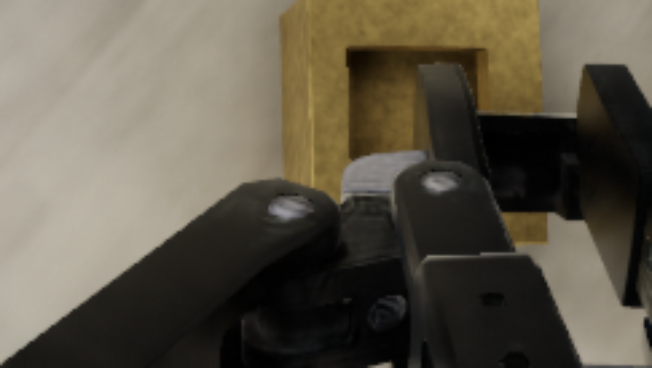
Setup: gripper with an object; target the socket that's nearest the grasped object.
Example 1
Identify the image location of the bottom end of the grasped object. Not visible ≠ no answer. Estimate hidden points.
(509, 161)

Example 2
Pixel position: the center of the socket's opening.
(420, 103)

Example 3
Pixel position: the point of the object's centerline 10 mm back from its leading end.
(520, 173)

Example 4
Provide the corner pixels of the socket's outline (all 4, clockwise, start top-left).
(346, 45), (488, 45), (492, 159), (349, 163)

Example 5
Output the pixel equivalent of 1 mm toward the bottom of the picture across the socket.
5.6

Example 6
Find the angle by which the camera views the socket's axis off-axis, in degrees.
18°

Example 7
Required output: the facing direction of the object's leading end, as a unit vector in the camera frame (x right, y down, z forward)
[-0.02, -0.12, 0.99]

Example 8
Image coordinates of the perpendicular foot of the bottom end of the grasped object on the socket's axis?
(445, 98)

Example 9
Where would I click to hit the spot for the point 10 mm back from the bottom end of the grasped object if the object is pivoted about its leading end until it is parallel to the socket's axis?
(533, 161)

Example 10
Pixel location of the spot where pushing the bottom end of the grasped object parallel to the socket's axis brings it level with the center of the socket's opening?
(479, 162)

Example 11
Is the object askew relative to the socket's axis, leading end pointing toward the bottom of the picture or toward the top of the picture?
Up

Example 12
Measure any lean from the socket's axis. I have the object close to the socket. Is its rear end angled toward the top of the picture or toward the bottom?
Bottom

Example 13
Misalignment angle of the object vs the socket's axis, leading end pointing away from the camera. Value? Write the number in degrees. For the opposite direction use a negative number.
+13

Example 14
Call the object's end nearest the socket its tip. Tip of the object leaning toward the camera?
No

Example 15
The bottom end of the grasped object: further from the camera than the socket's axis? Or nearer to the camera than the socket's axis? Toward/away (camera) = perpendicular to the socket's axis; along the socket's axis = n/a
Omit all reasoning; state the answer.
Further

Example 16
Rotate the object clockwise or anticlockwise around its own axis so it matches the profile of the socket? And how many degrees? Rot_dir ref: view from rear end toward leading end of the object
Anticlockwise, 1°

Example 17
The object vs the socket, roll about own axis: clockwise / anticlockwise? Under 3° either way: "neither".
neither

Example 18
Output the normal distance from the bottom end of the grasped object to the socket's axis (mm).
15.2 mm
